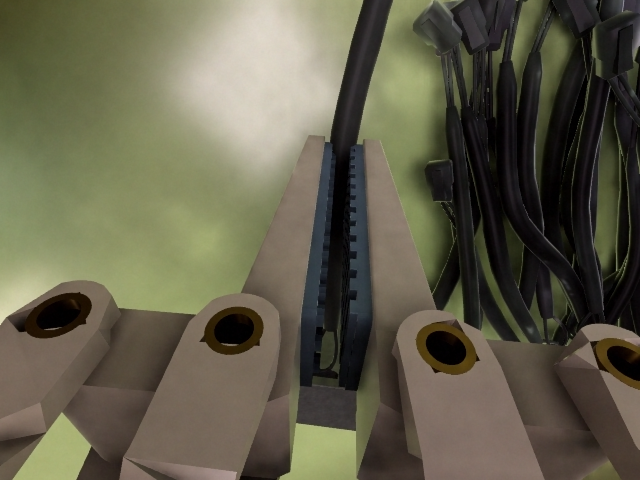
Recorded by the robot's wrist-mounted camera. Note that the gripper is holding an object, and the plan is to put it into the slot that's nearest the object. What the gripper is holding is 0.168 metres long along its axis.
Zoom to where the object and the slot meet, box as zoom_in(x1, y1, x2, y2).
zoom_in(280, 280, 380, 380)
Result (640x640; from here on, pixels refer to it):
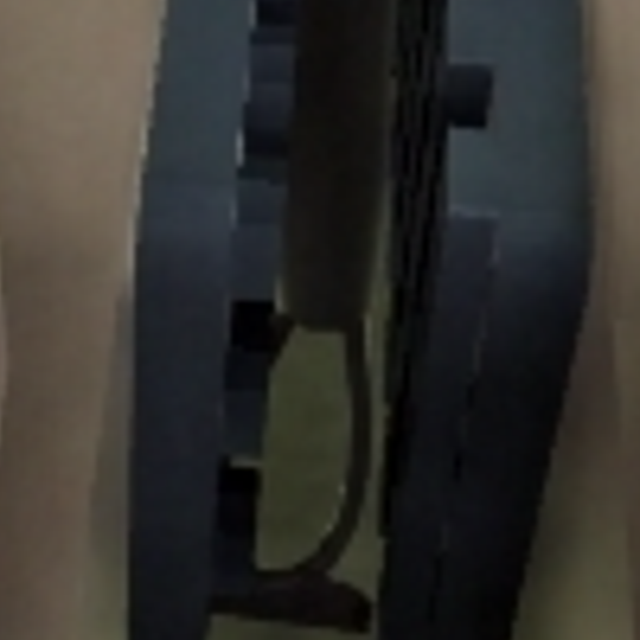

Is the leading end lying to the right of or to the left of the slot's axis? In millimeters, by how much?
Left, 0.8 mm

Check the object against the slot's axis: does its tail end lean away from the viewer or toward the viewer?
Toward

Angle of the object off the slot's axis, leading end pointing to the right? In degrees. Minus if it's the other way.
0.3

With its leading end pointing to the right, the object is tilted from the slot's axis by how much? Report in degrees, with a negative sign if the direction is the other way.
0.3

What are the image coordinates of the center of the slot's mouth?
x=278, y=595

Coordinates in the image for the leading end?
x=265, y=588

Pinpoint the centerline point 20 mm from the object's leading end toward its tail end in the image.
x=302, y=351

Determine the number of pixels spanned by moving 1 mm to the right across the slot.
16.9

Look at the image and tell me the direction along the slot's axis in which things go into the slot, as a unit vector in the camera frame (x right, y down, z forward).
[-0.11, 0.87, 0.48]

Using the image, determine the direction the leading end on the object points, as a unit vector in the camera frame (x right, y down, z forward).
[-0.10, 0.84, 0.53]

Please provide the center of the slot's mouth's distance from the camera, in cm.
14.5 cm

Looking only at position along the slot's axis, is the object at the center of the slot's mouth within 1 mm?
Yes

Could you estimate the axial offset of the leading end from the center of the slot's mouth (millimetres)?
0.5 mm

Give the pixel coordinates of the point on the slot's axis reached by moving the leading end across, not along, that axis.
x=279, y=590

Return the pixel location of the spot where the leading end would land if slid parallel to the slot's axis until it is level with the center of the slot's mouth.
x=264, y=594
